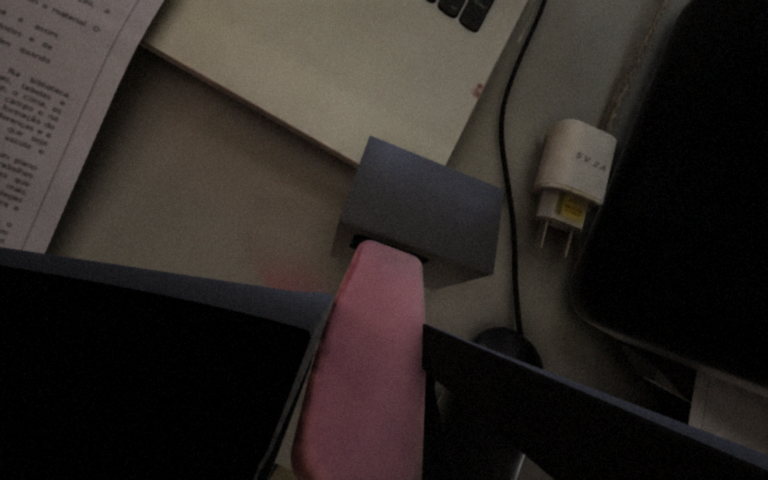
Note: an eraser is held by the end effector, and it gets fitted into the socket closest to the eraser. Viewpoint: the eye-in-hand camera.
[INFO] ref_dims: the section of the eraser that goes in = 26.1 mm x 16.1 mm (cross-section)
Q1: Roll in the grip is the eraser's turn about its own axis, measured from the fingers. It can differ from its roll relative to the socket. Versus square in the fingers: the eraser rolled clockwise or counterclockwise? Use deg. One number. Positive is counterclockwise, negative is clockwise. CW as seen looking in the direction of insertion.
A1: -1
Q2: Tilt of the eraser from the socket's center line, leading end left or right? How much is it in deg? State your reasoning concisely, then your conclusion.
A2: Leading end at (385, 259)
50 mm back along its center line: (356, 430)
If it were straight, that would be at (339, 421)
The difference has a component of 16.5 px right
At about 3.98 px/mm, that's 16.5 / 3.98 = 4.1 mm
Its back end leans asin(4.1 / 50) = 5° that way, so its leading end points left
Final answer: 5° left
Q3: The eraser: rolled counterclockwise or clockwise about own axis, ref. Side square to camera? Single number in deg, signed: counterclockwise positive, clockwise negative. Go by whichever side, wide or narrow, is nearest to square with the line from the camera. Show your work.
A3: Across its leading end, its midline runs from (358, 250) to (411, 268)
Square to the camera, that would run from (357, 254) to (413, 264)
So it's rolled about 14° clockwise
Final answer: -14
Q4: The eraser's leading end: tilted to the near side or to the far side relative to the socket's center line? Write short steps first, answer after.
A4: If it were straight, the eraser would be seen about 74° from end-on
It's seen about 49° from end-on
Its back end leans 74 - 49 = 25° to the near side, so its leading end points to the far side
Final answer: Far side
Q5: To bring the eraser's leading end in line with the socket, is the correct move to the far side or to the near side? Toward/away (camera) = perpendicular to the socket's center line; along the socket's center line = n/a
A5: Far side
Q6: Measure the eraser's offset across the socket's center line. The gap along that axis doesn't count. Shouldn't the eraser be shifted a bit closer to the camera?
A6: No
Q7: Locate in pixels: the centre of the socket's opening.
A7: (387, 252)
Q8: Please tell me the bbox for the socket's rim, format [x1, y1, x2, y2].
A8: [348, 232, 431, 269]
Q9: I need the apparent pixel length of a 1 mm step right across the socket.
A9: 2.6
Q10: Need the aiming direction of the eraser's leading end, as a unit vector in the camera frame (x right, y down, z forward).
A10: [0.13, -0.69, 0.71]
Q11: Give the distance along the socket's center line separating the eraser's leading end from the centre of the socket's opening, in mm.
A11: 4.8
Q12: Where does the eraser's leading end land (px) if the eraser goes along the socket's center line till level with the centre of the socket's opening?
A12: (388, 246)
